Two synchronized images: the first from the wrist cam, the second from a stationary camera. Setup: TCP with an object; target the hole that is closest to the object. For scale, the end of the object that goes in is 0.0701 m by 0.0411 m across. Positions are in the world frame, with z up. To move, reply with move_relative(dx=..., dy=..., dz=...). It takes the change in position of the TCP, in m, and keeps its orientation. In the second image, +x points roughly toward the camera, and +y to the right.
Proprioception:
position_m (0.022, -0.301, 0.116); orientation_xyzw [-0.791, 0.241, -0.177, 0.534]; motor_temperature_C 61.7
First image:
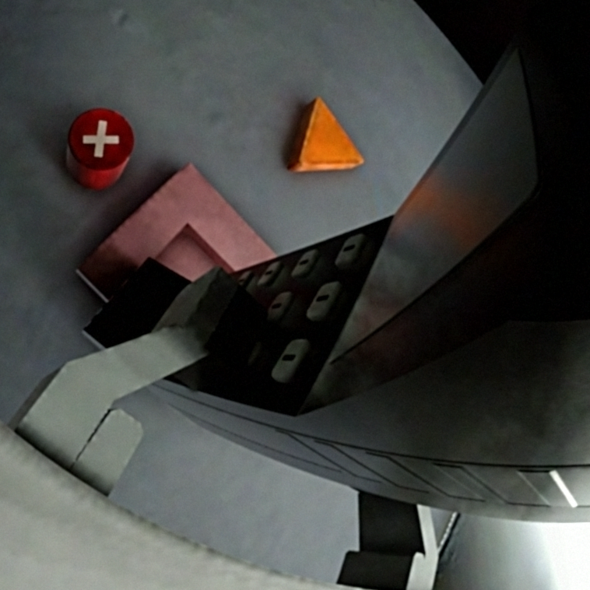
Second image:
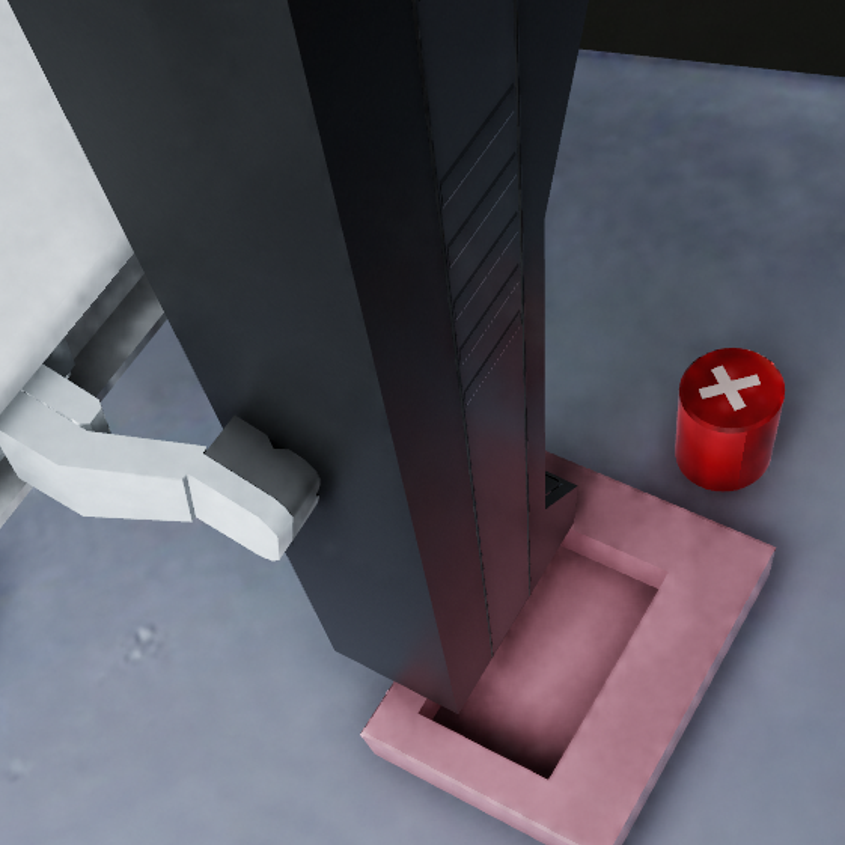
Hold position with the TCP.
move_relative(dx=0.000, dy=0.000, dz=0.000)
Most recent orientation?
[-0.791, 0.241, -0.177, 0.534]
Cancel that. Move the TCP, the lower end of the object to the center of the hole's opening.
move_relative(dx=0.021, dy=0.023, dz=-0.003)
